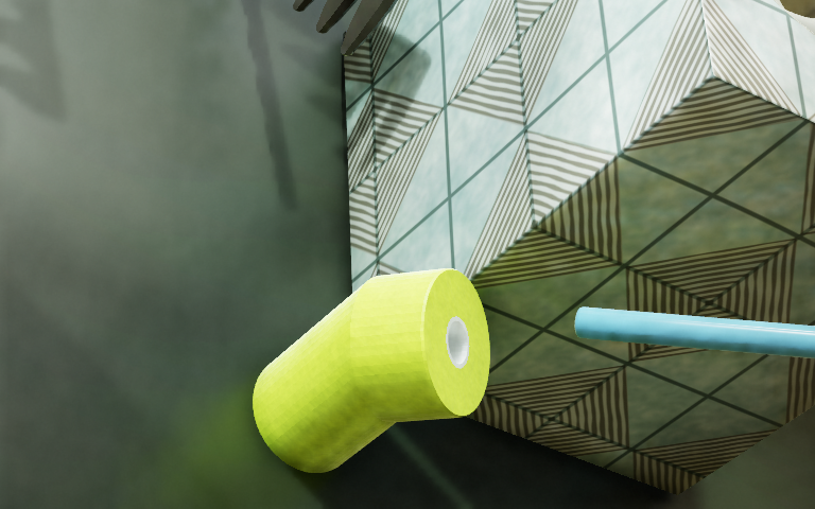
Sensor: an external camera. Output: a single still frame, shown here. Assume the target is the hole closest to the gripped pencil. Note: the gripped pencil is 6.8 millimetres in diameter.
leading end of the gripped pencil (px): (577, 322)
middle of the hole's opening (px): (457, 342)
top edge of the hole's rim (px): (455, 320)
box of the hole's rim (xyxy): [448, 320, 467, 364]
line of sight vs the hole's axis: 64°
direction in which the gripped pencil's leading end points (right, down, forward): [-0.94, -0.07, 0.32]
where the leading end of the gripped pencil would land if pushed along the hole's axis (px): (461, 333)

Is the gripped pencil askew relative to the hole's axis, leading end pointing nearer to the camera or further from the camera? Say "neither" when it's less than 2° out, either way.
nearer

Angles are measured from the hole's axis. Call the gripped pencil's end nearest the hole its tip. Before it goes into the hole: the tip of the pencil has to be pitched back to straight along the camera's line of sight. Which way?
Away from the lens

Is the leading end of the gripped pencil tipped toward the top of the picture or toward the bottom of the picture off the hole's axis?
up

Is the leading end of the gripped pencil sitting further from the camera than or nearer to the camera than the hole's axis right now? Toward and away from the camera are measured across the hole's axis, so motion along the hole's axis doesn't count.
further

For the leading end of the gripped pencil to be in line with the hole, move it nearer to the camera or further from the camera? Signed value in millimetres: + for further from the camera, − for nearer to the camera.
-2.1
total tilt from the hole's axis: 13°
